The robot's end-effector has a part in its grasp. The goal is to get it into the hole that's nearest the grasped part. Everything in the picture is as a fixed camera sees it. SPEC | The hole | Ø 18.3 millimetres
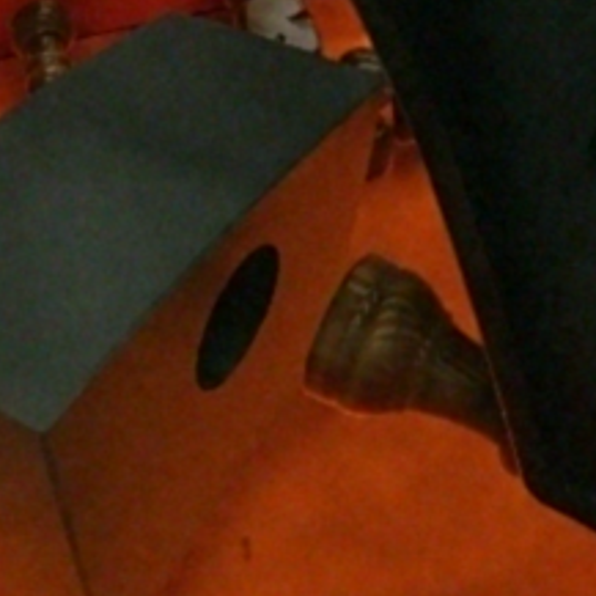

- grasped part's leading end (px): (338, 321)
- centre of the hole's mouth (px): (239, 318)
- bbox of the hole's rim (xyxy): [195, 243, 279, 391]
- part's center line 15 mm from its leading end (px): (462, 382)
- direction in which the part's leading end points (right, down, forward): [-0.88, -0.46, 0.13]
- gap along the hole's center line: 10 mm
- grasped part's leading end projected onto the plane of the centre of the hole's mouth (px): (255, 284)
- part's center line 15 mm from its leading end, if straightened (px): (462, 381)
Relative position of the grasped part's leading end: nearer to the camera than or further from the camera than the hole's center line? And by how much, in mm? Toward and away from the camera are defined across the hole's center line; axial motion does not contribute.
0 mm
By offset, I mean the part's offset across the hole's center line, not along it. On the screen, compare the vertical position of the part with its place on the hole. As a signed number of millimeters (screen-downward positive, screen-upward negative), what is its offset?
-4 mm
